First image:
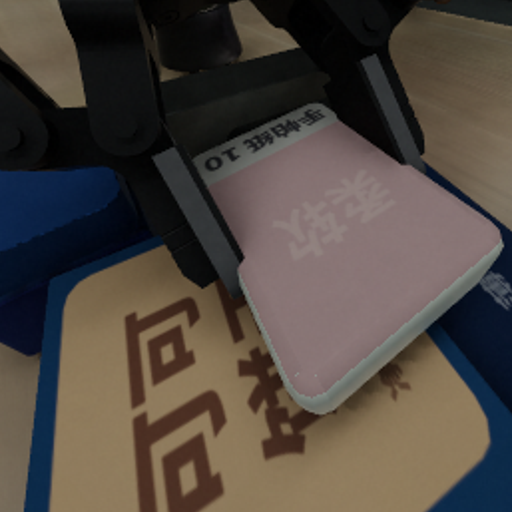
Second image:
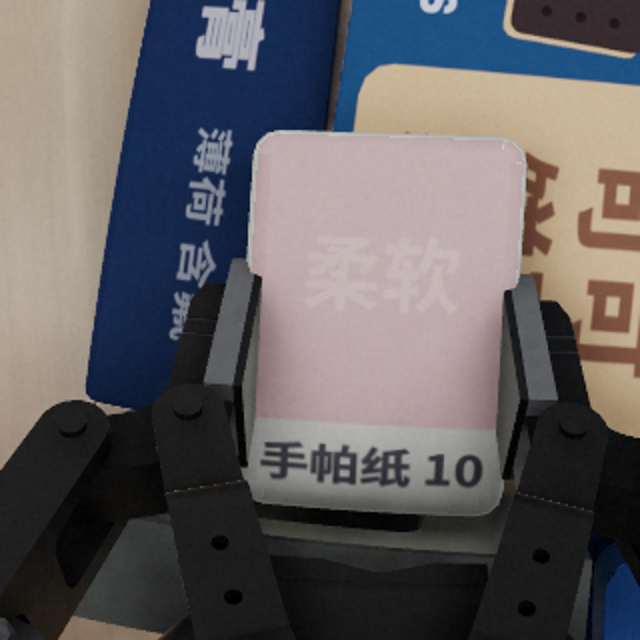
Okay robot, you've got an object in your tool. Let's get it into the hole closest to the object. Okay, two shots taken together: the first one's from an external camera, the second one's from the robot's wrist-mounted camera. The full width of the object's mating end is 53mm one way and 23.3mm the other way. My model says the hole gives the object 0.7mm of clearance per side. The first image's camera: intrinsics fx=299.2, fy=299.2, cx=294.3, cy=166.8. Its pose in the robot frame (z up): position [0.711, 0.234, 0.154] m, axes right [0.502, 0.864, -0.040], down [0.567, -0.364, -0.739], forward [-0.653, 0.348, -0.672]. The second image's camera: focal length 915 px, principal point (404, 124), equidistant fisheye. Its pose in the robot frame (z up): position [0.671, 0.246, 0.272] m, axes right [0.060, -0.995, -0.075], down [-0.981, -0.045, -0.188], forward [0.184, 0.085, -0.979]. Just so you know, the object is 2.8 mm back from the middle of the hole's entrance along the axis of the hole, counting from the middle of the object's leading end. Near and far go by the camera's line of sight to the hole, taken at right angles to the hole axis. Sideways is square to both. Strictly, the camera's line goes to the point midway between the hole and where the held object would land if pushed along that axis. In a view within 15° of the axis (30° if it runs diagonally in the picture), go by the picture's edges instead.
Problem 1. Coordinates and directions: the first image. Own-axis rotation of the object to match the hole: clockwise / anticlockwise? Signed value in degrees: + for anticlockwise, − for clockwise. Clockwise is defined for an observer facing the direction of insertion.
-7

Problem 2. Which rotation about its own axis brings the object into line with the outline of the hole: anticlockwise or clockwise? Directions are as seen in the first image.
clockwise

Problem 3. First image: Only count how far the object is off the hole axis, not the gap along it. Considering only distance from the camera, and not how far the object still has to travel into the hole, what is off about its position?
It is too close to the camera

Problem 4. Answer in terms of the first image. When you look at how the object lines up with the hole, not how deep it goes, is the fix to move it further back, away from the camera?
Yes
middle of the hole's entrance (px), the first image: (294, 135)
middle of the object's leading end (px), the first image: (261, 147)
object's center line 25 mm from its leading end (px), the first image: (294, 189)
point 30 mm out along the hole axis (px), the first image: (338, 179)
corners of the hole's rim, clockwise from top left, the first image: (224, 131), (350, 89), (345, 138), (236, 182)
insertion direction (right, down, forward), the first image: [-0.50, -0.57, 0.65]
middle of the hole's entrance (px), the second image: (294, 507)
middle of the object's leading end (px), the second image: (367, 504)
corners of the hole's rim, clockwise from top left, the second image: (152, 503), (189, 481), (427, 505), (420, 533)
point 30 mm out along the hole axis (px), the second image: (302, 368)
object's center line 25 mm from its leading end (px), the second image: (375, 385)
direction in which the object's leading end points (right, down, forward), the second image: [-0.07, 0.98, -0.20]
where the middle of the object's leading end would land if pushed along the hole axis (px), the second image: (367, 516)
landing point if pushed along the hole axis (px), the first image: (258, 143)
